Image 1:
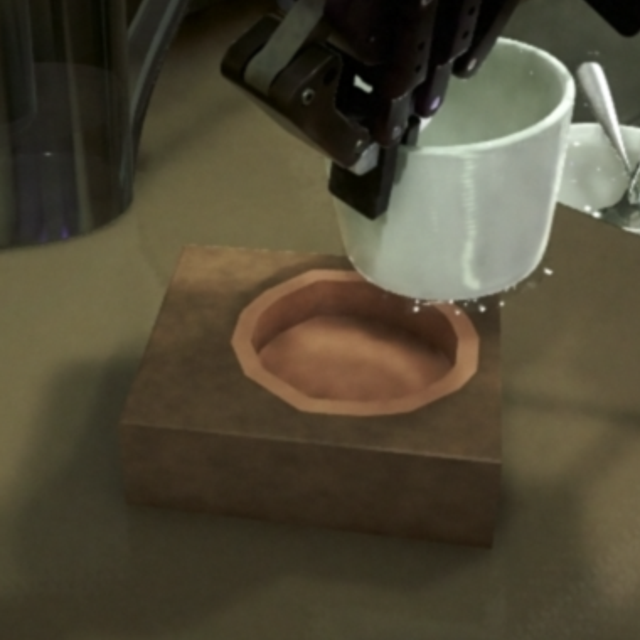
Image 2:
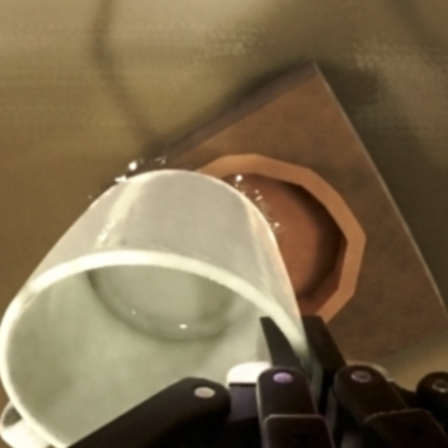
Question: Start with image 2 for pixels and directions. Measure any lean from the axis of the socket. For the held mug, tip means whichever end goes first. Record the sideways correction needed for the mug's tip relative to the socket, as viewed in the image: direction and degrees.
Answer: Right, 4°

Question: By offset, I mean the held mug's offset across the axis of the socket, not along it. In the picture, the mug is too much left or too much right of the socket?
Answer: Too much left

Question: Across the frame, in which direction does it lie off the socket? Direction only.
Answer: left

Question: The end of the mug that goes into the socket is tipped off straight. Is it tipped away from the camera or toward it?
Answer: toward

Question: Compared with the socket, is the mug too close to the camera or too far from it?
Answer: Too close

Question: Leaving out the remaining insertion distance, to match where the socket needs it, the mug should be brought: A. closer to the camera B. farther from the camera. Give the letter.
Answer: B
